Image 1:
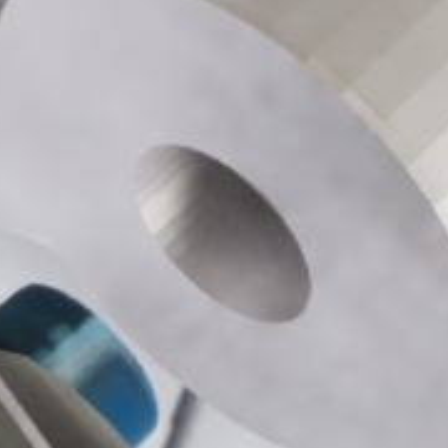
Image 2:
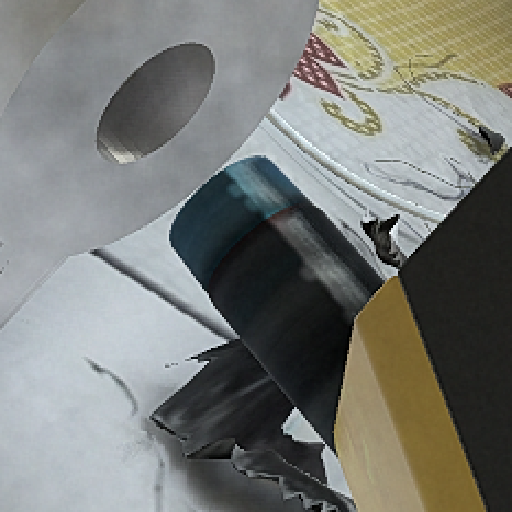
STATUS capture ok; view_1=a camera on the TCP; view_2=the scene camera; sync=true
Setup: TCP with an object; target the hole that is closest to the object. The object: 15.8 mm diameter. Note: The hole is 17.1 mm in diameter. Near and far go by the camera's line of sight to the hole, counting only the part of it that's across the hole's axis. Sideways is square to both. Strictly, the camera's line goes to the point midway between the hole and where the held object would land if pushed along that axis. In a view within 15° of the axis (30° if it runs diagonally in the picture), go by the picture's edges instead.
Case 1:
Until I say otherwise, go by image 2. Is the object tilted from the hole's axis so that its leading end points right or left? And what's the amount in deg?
right, 1.7°

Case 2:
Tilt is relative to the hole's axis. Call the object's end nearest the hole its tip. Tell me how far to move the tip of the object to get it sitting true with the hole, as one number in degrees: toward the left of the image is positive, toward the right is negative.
1.7°

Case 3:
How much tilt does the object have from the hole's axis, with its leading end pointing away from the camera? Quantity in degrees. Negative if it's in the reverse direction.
-1.2

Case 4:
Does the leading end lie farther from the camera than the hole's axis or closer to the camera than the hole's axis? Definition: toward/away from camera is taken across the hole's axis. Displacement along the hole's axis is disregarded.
farther

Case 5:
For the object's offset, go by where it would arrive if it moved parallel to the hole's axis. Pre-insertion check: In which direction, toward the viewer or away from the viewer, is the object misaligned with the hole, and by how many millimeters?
Away from the viewer, 2.6 mm
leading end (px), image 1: (87, 358)
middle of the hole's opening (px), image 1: (219, 235)
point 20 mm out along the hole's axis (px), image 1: (43, 400)
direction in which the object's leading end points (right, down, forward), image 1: [0.72, -0.61, 0.33]
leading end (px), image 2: (220, 203)
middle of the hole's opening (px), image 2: (156, 105)
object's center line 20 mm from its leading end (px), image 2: (329, 331)
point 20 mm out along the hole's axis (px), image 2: (262, 221)
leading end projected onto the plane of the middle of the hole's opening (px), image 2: (150, 126)
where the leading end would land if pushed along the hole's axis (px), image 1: (203, 249)
